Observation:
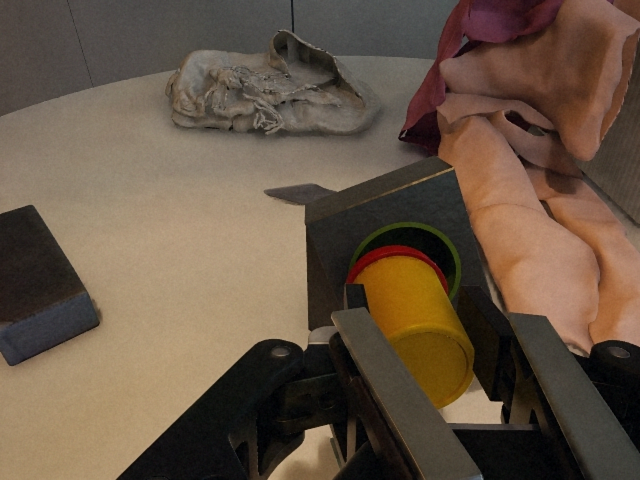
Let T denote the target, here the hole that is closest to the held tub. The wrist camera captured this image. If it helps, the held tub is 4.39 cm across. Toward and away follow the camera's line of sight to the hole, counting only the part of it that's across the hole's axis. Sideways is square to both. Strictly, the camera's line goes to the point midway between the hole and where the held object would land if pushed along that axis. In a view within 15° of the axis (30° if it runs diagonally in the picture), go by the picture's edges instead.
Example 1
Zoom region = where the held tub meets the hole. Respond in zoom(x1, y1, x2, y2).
zoom(250, 190, 480, 420)
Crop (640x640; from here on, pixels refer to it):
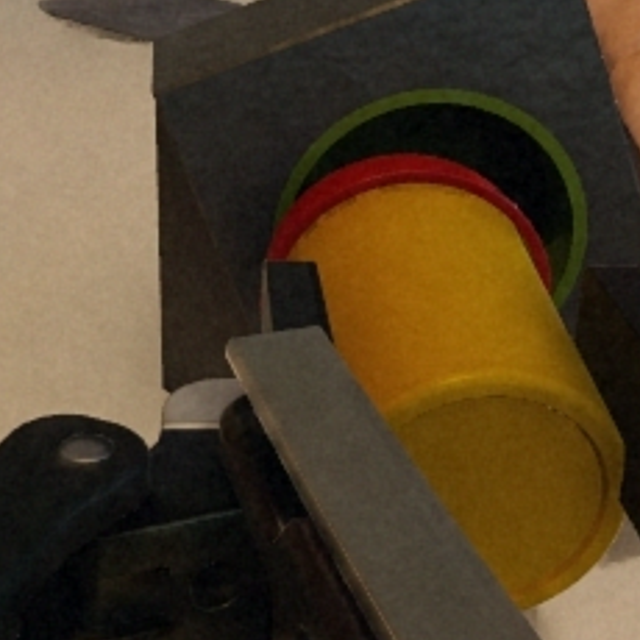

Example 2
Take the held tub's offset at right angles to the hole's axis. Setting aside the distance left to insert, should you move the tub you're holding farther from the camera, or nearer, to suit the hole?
Nearer

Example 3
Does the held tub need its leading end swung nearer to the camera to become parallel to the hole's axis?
no

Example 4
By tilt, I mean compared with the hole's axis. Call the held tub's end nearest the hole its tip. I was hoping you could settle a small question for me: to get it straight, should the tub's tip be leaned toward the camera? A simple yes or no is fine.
No
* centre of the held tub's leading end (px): (395, 274)
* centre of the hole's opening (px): (429, 240)
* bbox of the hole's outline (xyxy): [287, 103, 573, 367]
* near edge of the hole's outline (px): (376, 115)
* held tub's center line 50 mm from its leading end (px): (467, 469)
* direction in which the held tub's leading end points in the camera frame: [-0.03, -0.38, 0.92]
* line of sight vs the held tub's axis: 30°
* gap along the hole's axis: 1.9 mm
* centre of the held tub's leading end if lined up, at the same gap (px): (432, 244)
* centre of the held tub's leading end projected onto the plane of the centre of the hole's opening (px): (393, 269)
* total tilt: 4°
